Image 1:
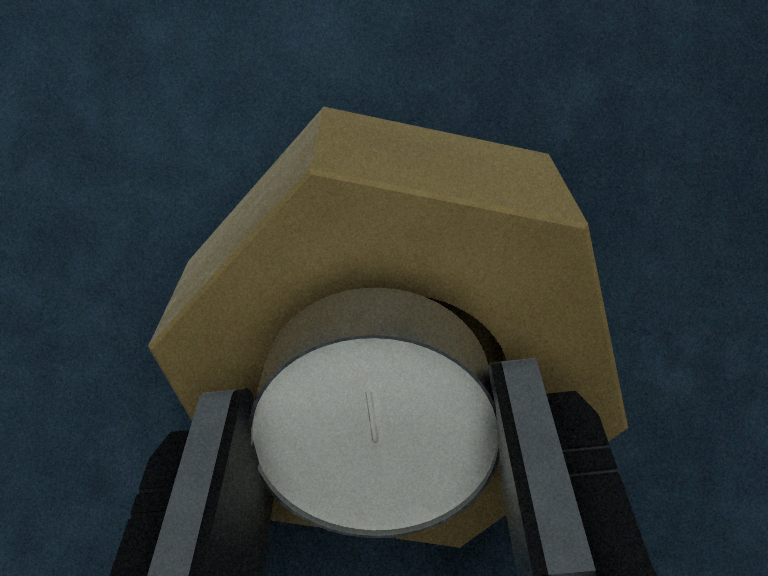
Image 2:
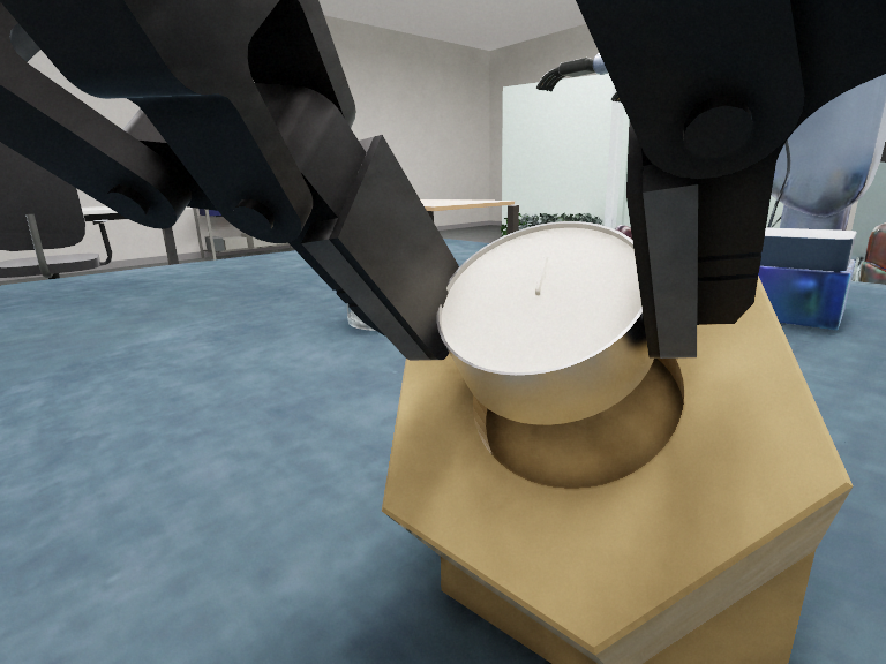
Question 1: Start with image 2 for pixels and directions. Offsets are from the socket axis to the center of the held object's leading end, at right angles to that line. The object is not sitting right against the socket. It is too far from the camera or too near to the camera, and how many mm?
Too far from the camera, by 7.0 mm.
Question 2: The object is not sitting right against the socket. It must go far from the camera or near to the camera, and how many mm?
Near to the camera, by 7.0 mm.
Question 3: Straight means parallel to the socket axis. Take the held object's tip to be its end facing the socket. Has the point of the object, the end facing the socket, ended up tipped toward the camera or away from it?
Toward the camera
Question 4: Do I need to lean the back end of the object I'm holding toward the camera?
Yes.
